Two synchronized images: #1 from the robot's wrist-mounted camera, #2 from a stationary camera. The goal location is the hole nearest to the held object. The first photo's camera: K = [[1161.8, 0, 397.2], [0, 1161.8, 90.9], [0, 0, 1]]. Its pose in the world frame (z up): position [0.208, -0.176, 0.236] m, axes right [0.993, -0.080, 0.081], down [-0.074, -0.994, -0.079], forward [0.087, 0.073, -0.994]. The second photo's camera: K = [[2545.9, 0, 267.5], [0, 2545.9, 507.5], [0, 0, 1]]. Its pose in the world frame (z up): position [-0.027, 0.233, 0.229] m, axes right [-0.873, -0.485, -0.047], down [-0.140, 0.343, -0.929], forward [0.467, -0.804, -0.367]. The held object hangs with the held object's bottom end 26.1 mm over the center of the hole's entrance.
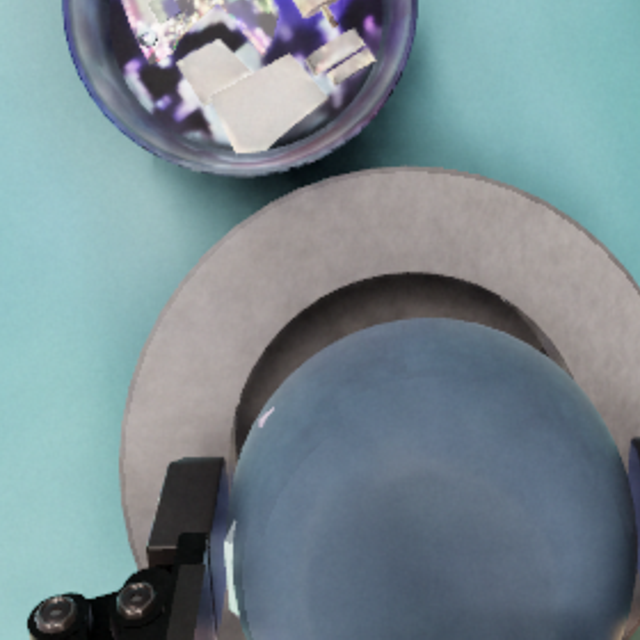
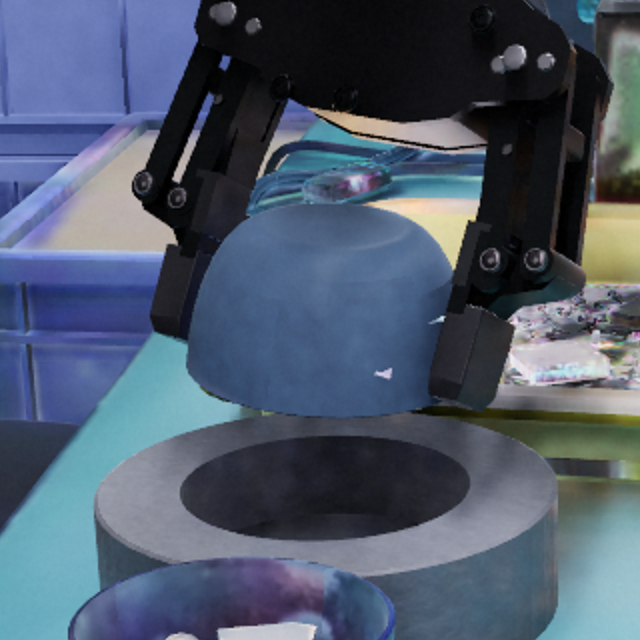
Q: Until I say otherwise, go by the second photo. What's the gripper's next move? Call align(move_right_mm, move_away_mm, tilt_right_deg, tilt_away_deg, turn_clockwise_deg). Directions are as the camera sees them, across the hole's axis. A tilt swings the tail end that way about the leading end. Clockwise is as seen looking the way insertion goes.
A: align(-1.8, -3.5, -4, 2, 0)
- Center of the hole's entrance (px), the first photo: (411, 455)
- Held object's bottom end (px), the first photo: (429, 520)
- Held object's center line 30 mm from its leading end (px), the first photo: (437, 591)
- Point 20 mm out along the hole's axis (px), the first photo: (423, 484)
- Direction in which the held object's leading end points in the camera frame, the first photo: [-0.01, 0.07, 1.00]
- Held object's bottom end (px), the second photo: (328, 367)
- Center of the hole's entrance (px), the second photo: (324, 485)
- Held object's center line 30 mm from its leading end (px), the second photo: (332, 234)
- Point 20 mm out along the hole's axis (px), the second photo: (321, 399)
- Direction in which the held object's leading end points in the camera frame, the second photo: [-0.02, 0.92, 0.40]
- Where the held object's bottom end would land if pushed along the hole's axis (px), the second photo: (332, 479)
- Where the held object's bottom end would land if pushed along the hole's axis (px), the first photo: (413, 477)
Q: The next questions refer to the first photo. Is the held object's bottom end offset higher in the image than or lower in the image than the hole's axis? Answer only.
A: Lower
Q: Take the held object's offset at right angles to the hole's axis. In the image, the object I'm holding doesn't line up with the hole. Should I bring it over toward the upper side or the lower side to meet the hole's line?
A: upper
